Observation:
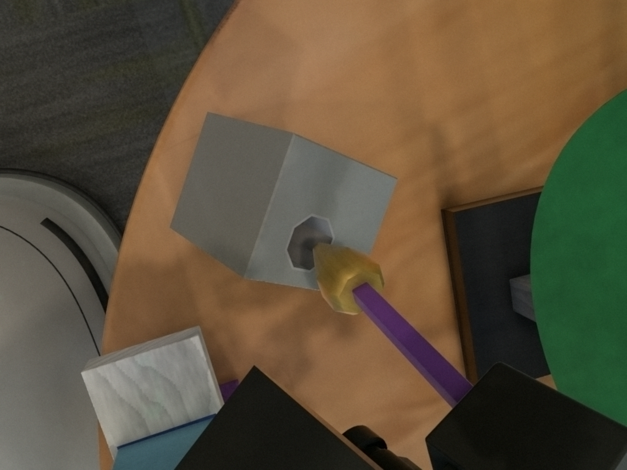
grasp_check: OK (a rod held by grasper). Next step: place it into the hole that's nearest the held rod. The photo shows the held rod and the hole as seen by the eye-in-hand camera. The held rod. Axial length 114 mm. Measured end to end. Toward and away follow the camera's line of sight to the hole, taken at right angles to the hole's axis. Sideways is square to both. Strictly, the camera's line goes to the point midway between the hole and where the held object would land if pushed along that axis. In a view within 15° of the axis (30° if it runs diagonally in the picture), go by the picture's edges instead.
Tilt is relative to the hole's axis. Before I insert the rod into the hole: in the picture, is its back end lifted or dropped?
Dropped
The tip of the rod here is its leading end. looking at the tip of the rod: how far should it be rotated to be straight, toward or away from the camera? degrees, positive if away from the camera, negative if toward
-9°
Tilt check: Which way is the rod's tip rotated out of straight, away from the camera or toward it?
The tip is rotated 9° away from the camera.
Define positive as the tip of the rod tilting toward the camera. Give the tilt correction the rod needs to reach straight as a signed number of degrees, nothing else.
9
